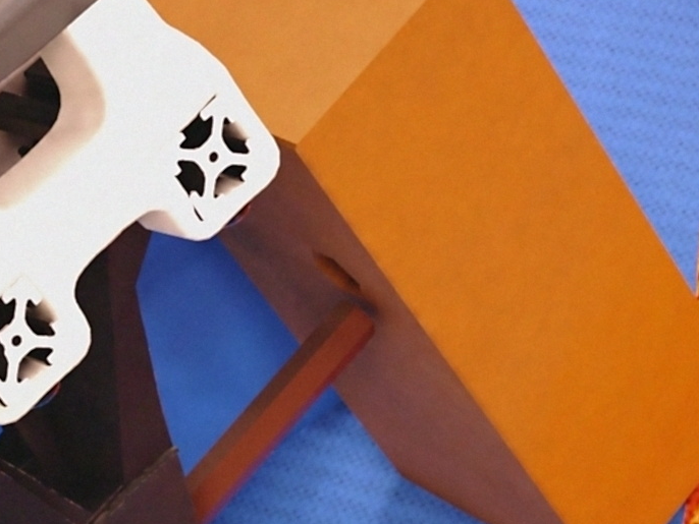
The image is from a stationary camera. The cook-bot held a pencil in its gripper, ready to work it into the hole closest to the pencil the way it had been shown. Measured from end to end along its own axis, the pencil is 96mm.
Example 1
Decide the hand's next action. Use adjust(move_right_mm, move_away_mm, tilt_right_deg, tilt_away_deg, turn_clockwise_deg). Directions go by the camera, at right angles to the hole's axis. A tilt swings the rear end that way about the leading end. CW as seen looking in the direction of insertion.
adjust(-6.3, -0.4, 0, 1, 0)
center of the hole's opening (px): [337, 274]
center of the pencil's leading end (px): [359, 314]
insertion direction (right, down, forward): [0.62, -0.73, 0.29]
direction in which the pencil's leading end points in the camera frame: [0.62, -0.72, 0.31]
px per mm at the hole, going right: 6.9
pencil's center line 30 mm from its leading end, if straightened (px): [225, 470]
